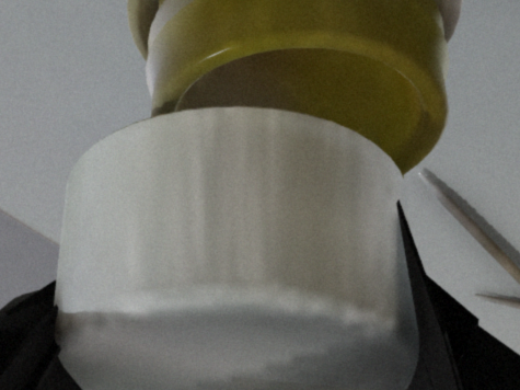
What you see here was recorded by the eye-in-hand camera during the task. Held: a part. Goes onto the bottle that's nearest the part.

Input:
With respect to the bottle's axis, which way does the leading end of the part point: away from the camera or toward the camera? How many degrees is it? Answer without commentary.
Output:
1° toward
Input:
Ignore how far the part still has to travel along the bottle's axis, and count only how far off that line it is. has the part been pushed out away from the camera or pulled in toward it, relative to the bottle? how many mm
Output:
pushed out away from the camera, 7 mm
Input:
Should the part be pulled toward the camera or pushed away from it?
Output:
pulled
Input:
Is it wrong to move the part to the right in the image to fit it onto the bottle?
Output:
No
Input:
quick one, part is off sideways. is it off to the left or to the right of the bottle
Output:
to the left
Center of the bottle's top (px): x=305, y=139
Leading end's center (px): x=233, y=200
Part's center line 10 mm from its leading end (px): x=234, y=301
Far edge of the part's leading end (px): x=240, y=272
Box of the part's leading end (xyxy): [67, 103, 403, 272]
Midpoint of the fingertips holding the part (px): x=236, y=232
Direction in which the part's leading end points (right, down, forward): [0.04, -0.80, 0.59]
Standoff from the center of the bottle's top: 2 mm
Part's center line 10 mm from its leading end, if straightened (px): x=233, y=300
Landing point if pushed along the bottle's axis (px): x=233, y=182
